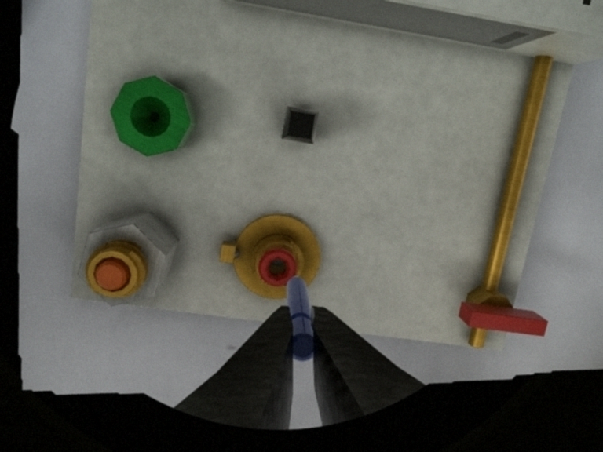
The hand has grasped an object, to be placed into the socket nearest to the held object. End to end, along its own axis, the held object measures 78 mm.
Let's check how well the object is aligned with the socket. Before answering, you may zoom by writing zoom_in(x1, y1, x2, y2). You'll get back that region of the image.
zoom_in(240, 230, 340, 330)
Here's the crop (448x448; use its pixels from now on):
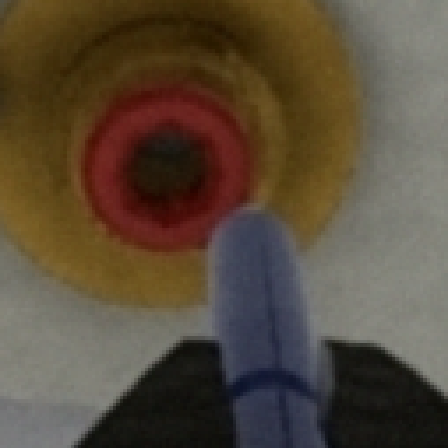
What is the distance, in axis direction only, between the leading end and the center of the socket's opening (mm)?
26 mm
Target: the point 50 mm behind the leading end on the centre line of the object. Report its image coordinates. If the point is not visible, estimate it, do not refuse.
(266, 388)
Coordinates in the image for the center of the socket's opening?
(168, 173)
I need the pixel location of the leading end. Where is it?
(249, 223)
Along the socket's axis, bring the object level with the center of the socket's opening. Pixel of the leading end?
(237, 148)
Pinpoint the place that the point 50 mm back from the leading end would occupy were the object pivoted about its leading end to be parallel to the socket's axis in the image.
(286, 440)
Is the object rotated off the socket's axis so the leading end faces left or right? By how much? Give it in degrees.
right, 1°
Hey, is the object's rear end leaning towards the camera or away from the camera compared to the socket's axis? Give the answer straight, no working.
towards
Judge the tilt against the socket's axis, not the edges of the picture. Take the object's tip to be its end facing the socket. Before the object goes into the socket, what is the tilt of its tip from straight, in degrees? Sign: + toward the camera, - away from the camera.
-5°
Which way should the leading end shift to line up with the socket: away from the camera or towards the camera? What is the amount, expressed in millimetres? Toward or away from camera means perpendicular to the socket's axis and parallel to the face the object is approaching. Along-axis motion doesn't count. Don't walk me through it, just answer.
away, 2 mm
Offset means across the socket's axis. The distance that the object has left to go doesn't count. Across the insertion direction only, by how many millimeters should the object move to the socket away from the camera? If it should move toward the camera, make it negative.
+2 mm
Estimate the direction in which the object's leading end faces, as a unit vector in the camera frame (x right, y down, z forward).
[-0.04, -0.12, 0.99]
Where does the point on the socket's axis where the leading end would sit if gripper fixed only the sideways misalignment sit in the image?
(172, 252)
